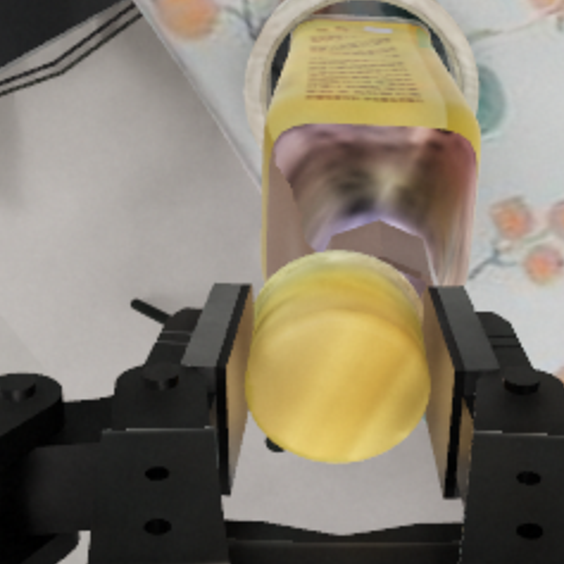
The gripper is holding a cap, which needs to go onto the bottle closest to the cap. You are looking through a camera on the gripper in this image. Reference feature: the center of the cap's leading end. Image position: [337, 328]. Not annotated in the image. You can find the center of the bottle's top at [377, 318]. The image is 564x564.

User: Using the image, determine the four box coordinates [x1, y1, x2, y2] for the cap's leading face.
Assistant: [249, 249, 425, 400]
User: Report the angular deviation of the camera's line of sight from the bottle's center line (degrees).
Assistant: 29°
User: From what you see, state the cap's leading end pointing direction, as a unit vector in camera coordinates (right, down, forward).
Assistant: [0.04, -0.25, 0.97]
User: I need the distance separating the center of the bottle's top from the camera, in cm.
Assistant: 16.9 cm
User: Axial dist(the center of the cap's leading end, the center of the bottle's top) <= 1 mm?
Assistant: no
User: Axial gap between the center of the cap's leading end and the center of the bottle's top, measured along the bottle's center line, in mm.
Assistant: 7.1 mm
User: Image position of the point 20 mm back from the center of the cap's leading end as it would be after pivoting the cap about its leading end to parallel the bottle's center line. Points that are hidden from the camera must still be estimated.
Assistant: [336, 387]
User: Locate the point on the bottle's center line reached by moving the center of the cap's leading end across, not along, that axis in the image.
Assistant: [379, 336]
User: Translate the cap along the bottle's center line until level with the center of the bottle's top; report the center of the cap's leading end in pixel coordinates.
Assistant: [337, 310]
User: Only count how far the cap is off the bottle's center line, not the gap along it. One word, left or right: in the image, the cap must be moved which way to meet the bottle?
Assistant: right
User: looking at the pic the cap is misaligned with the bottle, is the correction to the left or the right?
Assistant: to the right
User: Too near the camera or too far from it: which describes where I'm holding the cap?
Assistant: Too near the camera.
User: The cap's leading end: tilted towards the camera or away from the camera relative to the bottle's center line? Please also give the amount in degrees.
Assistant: towards, 1°
